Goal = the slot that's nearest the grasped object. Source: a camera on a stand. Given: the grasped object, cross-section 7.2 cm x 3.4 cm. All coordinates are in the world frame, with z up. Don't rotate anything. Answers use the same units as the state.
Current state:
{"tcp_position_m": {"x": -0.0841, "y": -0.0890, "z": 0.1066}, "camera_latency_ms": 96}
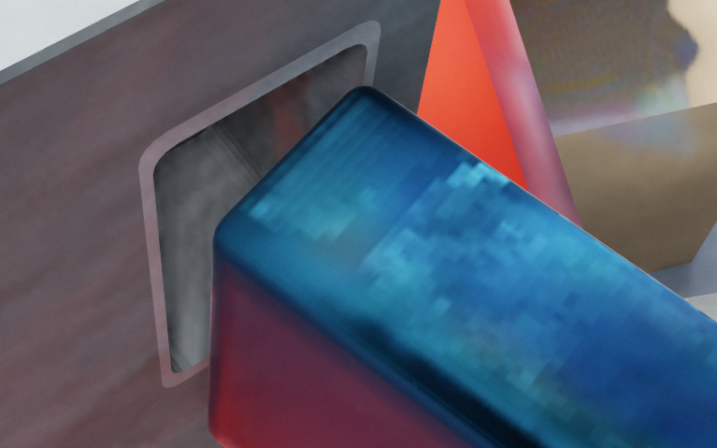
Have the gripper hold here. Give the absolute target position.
{"x": -0.0841, "y": -0.0890, "z": 0.1066}
